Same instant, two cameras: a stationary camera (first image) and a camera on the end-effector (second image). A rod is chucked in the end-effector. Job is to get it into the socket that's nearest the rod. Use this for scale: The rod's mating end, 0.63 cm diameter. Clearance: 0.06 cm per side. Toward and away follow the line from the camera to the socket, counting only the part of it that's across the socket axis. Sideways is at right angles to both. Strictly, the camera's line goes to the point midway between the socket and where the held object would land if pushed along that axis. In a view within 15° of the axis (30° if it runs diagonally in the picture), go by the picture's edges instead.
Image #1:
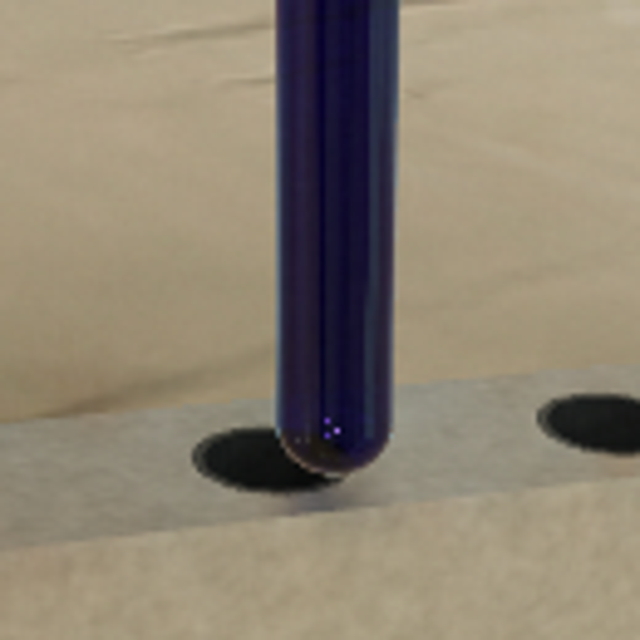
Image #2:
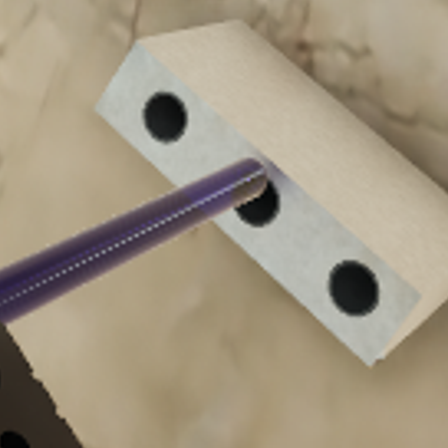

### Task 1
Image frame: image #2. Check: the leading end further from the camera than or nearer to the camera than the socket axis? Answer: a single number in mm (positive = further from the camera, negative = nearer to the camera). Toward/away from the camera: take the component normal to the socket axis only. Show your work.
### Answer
Image #2: leading end at [255, 174], socket at [255, 199]
Image #1: leading end at [333, 469], socket at [272, 459]
Let g be the gap along the axis, d the offset away from image #2's camera, and s the offset downward in image #2
s ≈ -3.7 mm
In image #2 it looks -1.7 mm out along the axis: 0.49 g + 0.87 d + 0.02 s = -1.7
In image #1 it looks -0.4 mm out along the axis: 0.9 g + 0.42 d + 0.06 s = -0.4
Solving: g = 0.9 mm, d = -2.4 mm
Final answer: -2.4

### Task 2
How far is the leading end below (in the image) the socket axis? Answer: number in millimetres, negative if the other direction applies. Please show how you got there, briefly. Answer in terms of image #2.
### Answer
Leading end at [255, 174], socket at [255, 199]
Gap along the axis ≈ 0.9 mm
Pushed straight in, it lands at [258, 172]
Its miss has a component of 23.3 px toward the top of the picture
Scale that way ≈ 6.34 px/mm
Offset = 23.3 / 6.34 = 3.7 mm
Final answer: -3.7

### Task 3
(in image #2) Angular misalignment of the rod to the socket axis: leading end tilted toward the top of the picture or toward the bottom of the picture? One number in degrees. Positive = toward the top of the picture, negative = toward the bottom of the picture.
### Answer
1
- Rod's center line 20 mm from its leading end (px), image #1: [337, 114]
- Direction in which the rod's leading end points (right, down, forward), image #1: [-0.10, 0.83, 0.55]
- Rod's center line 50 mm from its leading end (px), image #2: [88, 254]
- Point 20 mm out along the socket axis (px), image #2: [196, 228]
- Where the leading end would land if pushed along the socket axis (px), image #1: [333, 485]

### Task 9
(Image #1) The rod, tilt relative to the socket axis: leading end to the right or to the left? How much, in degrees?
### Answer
Right, 1°

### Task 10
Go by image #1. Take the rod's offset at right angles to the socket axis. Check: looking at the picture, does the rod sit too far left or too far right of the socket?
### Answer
Too far right
